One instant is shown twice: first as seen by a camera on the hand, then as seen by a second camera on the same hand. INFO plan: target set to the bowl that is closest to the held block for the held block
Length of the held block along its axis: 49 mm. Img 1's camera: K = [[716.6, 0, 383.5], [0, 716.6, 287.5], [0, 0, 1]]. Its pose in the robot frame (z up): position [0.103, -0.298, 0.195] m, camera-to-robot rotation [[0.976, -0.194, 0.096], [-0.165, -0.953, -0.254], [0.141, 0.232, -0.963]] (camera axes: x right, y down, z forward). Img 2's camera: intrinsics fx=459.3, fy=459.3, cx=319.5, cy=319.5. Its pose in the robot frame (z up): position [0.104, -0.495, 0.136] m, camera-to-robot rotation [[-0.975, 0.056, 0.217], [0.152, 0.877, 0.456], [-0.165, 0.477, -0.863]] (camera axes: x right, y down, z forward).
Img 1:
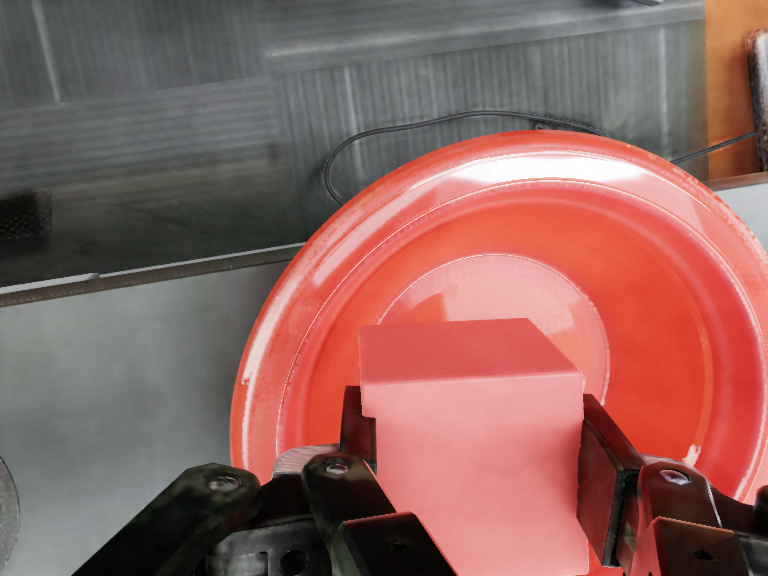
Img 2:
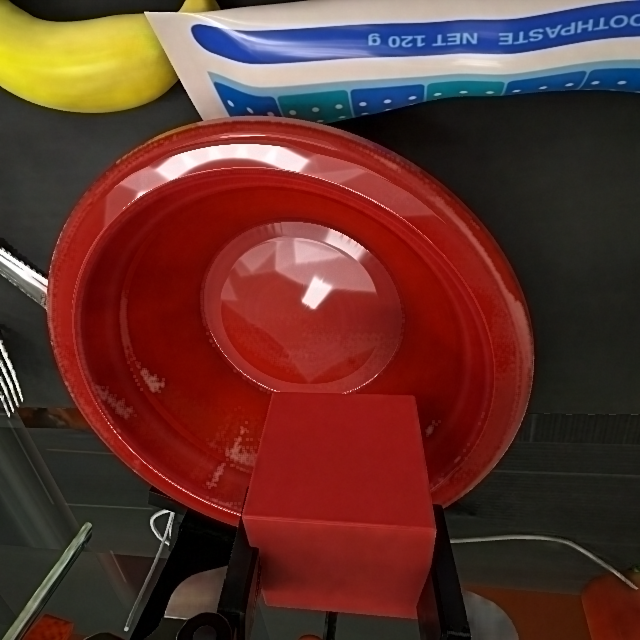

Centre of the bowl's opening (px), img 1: (534,437)
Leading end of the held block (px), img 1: (448,402)
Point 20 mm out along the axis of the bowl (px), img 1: (559,469)
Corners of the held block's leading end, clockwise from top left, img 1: (358,325), (533,316), (534,476), (365,485)
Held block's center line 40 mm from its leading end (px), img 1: (471,459)
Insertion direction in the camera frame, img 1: [-0.14, -0.23, 0.96]
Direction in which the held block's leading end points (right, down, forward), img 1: [-0.04, -0.16, 0.99]
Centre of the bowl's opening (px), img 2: (271,384)
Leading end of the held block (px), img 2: (345,441)
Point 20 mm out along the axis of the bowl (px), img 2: (255,421)
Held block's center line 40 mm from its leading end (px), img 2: (341,549)
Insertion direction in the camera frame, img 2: [0.16, -0.48, 0.86]
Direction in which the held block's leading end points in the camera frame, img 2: [0.07, -0.55, 0.83]
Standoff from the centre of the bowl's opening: 7 mm
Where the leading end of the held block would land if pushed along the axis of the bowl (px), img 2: (347,427)
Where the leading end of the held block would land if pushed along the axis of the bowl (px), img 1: (442,392)
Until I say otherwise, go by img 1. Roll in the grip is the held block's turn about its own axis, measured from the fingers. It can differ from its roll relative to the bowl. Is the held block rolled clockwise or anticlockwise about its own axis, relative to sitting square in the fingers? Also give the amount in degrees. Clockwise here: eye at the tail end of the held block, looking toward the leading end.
Anticlockwise, 5.3°
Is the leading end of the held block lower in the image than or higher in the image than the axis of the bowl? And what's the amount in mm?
Higher, 16 mm
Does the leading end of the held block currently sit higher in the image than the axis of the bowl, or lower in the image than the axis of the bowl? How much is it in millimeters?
Higher, 16 mm
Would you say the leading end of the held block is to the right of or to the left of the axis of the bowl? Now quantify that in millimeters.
Left, 28 mm
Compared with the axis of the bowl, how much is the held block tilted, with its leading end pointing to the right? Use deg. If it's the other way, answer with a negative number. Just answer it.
5.6
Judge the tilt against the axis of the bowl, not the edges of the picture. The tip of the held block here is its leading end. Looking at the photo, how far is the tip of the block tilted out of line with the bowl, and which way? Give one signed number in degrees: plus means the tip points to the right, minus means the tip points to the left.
5.6°
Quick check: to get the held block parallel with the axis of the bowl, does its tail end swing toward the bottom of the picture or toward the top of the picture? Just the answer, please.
Down
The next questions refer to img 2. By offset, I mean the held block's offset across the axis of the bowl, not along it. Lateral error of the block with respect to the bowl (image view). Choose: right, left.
Right
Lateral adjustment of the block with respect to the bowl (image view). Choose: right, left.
Left
